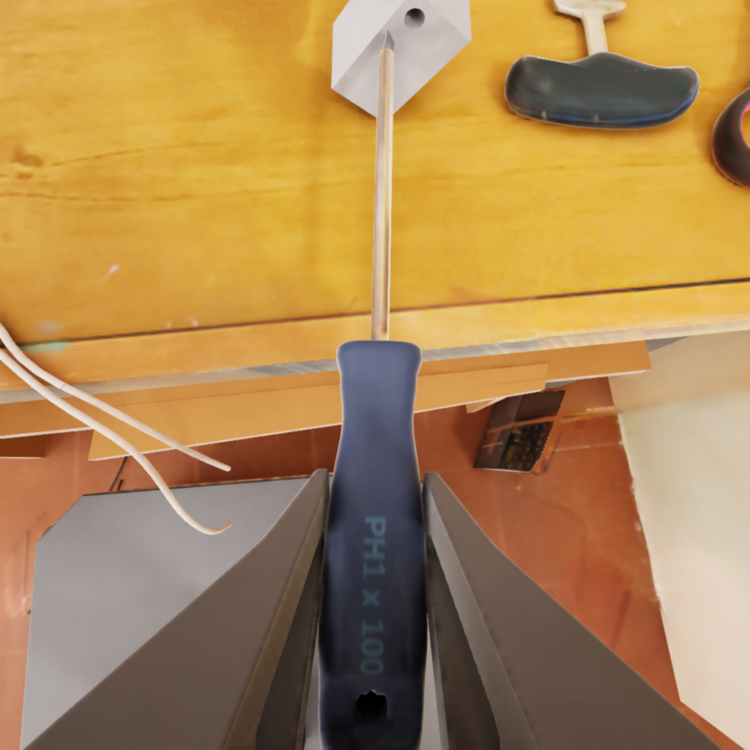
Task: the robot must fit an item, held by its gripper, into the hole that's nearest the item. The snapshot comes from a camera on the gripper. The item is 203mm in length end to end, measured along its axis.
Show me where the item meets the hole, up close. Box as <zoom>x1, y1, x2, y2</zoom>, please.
<zoom>310, 0, 440, 130</zoom>
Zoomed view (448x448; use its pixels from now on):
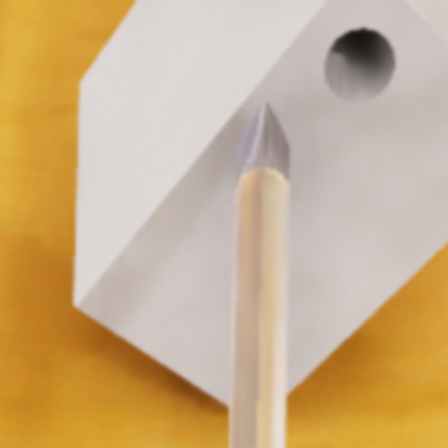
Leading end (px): (264, 104)
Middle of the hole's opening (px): (359, 66)
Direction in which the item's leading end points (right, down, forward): [0.03, -0.98, 0.20]
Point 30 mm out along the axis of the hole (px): (365, 341)
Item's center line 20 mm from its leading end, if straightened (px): (265, 284)
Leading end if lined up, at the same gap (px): (359, 87)
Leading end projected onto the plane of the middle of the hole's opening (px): (264, 83)

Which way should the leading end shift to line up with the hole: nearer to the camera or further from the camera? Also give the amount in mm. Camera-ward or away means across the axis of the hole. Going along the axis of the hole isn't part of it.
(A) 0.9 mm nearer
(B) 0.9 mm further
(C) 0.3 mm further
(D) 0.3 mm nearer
A

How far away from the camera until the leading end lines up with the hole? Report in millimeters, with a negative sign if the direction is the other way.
-0.9
